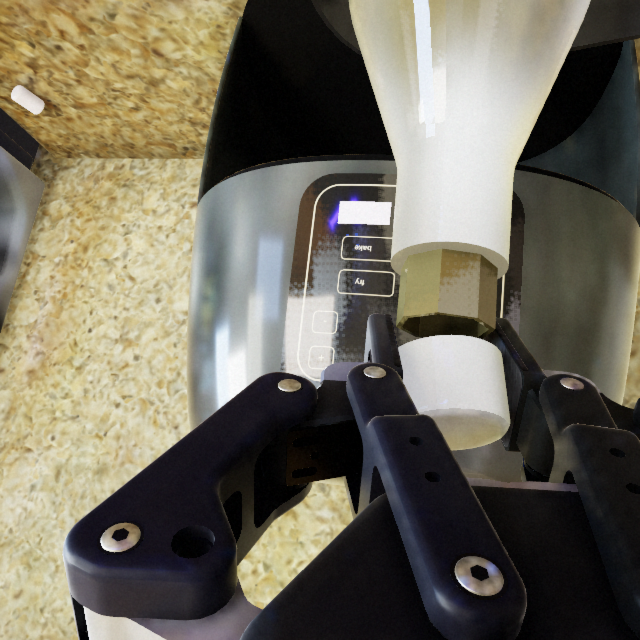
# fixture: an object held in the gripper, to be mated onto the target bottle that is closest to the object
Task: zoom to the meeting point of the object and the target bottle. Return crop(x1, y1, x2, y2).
crop(340, 300, 550, 510)
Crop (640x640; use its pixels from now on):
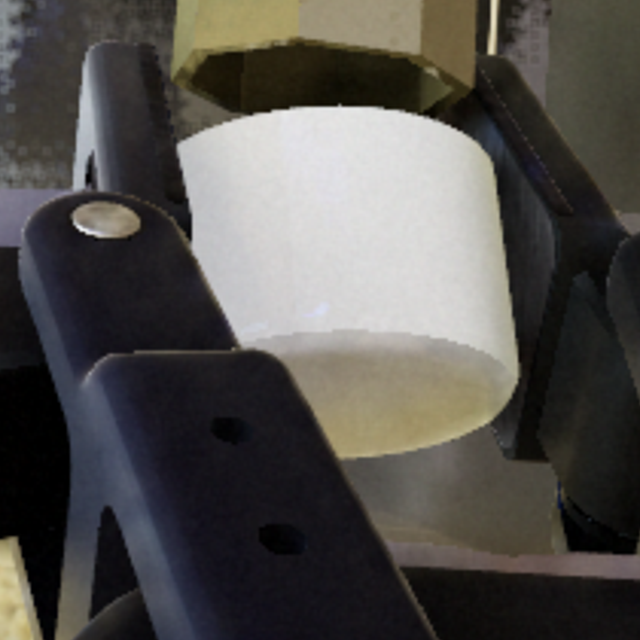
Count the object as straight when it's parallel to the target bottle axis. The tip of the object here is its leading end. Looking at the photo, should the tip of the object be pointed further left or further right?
It should be pointed further right.
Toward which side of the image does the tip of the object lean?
Left
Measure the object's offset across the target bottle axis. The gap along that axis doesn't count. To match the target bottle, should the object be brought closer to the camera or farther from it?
Closer
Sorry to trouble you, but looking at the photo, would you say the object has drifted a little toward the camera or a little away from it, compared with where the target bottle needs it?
away
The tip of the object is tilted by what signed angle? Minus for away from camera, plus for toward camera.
-13°
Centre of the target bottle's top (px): [318, 85]
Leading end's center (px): [314, 192]
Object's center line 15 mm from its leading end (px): [328, 350]
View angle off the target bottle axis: 73°
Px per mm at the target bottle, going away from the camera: 3.4
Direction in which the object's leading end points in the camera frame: [0.04, -0.85, 0.52]
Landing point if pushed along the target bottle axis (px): [319, 115]
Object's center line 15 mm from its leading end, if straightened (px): [303, 360]
